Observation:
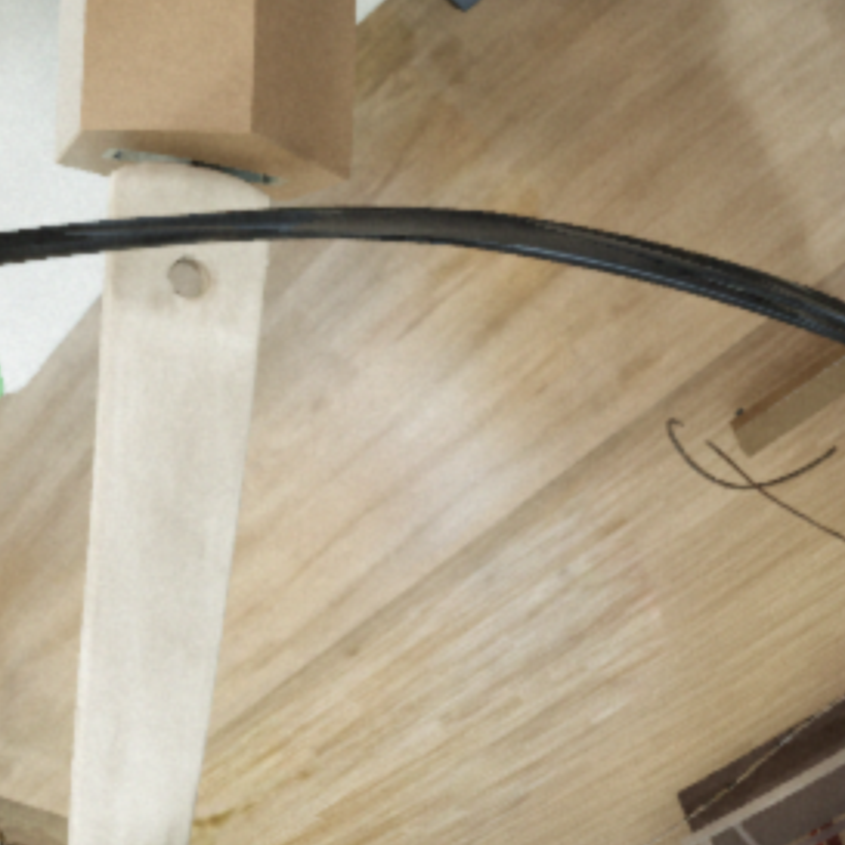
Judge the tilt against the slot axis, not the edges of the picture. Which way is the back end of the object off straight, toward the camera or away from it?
Toward the camera, by 5.8°.
